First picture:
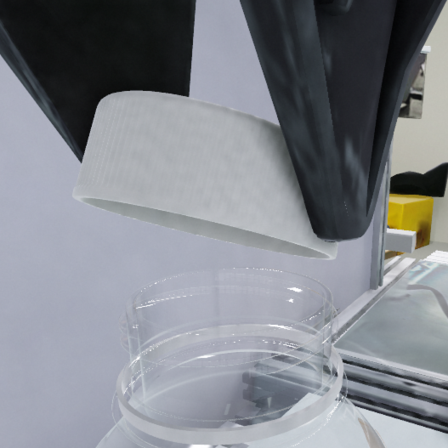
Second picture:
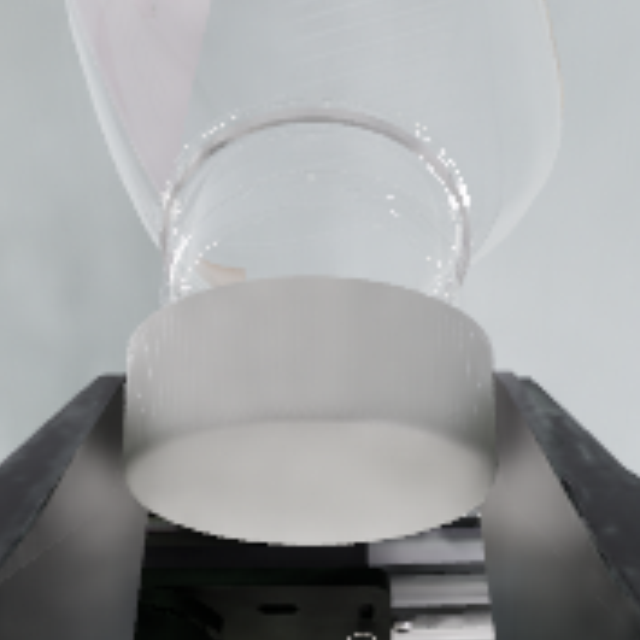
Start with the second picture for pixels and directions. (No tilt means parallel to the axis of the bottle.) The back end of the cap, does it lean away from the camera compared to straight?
Yes
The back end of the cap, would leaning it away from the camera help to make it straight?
No
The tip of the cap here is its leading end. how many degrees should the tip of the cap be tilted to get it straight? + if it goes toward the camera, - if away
-22°
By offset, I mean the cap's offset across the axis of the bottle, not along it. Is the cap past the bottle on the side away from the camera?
No
